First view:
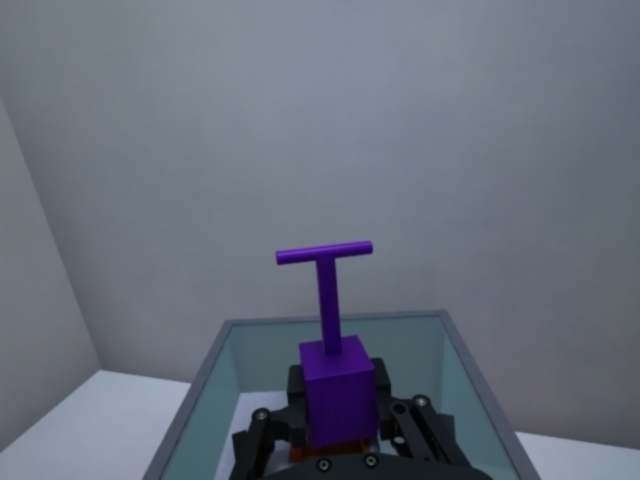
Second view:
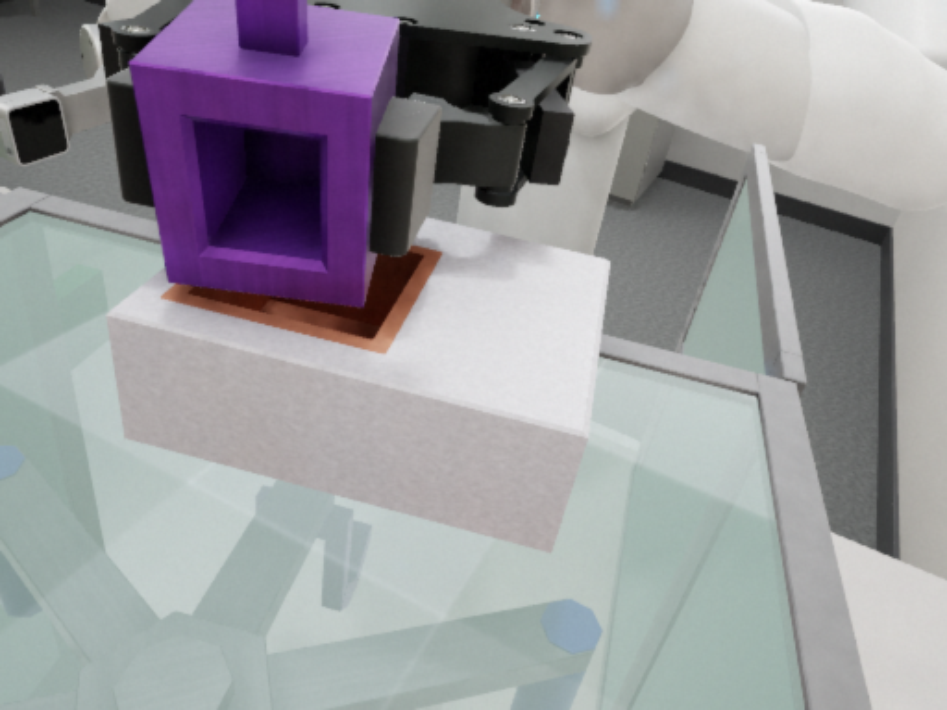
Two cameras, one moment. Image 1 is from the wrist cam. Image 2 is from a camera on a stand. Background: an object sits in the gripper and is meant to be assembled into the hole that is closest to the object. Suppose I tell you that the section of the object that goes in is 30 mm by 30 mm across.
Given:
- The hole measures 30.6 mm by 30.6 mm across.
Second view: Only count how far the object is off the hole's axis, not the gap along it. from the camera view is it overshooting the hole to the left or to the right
to the left
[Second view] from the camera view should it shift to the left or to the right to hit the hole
to the right
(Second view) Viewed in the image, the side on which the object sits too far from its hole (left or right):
Left
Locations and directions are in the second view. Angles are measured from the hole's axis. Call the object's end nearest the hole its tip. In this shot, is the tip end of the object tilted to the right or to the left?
It's tilted to the right.
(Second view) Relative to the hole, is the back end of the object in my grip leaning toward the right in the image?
No
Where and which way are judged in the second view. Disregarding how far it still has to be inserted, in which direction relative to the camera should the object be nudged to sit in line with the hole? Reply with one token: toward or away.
toward
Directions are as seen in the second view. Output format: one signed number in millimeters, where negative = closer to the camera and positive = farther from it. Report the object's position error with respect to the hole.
1.5
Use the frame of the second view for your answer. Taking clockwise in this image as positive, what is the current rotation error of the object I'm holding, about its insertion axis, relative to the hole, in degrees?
-10°
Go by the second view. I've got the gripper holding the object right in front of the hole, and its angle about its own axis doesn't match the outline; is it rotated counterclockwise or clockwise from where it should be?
It's rotated 10° counterclockwise from where it should be.
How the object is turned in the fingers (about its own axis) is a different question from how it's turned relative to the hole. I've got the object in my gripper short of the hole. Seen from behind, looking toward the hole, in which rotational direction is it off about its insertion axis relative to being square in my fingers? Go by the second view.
Counter-clockwise
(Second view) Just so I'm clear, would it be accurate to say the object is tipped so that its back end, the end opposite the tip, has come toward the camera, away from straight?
Yes
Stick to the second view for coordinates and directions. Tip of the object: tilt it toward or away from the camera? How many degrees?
Toward, 7°
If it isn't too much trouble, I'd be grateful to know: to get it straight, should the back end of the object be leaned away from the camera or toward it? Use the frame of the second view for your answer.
Away
